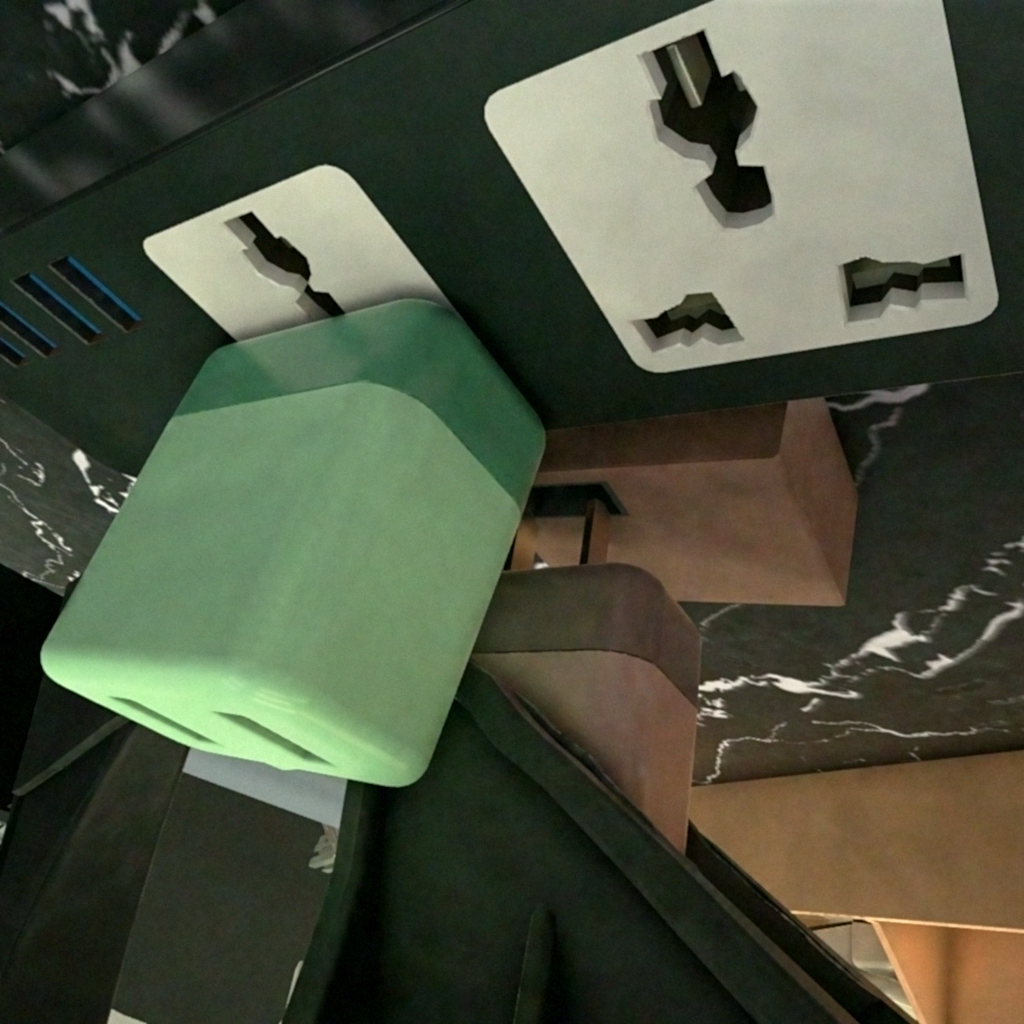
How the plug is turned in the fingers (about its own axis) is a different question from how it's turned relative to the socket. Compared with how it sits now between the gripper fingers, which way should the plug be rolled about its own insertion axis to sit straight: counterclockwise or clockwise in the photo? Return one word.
counterclockwise
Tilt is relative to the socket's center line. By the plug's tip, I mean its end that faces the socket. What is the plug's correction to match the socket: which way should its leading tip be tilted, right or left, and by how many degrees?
Right, 8 degrees
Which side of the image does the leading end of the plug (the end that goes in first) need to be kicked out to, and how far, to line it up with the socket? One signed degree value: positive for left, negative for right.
-8°
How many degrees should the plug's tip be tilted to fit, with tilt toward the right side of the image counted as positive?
8°
